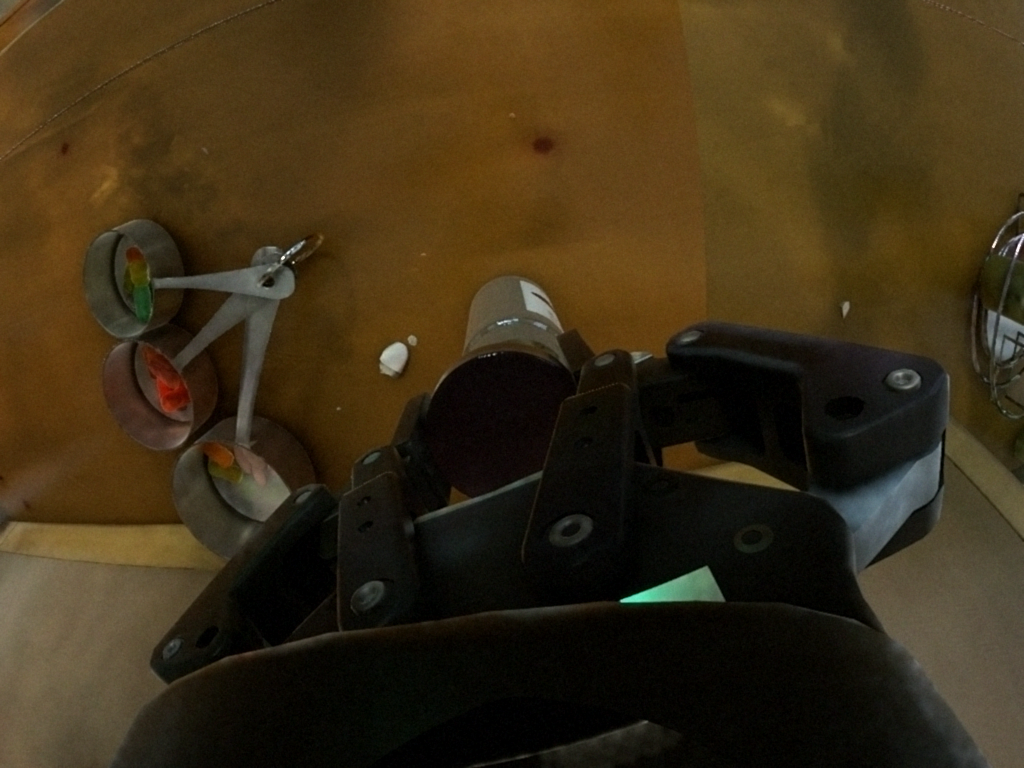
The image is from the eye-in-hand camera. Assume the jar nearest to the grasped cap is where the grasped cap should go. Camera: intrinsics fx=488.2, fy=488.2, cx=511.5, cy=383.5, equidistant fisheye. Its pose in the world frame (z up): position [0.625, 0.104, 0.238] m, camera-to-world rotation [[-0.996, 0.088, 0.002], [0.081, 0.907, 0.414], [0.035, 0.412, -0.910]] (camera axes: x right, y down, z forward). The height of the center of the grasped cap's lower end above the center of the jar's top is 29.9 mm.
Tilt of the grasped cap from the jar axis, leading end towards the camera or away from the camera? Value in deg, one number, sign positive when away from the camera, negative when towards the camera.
8.7
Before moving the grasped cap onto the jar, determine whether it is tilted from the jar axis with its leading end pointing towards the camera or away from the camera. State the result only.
Away
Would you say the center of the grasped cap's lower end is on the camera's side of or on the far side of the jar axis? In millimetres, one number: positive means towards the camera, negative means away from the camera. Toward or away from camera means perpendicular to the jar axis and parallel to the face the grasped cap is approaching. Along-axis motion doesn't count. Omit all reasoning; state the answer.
4.0
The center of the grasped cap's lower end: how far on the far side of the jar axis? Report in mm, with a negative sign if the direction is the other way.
-4.0
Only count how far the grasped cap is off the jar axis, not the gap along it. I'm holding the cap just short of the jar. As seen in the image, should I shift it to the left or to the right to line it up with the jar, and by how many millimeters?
To the right, 4.4 mm
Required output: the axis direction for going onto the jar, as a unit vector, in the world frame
[0.00, 0.00, -1.00]
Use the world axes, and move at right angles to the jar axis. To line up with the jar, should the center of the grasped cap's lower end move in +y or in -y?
+y
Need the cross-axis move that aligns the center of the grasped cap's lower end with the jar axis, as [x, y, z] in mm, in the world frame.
[-4.4, 4.0, 0.0]
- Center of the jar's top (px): [519, 386]
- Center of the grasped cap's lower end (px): [507, 418]
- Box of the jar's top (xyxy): [463, 332, 575, 434]
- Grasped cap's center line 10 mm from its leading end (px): [507, 431]
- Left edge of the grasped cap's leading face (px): [431, 424]
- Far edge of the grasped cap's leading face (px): [514, 487]
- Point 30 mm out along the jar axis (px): [524, 429]
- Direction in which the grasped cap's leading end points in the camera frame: [-0.01, -0.27, 0.96]
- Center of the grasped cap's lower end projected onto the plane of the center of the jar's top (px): [505, 376]
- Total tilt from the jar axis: 8.7°
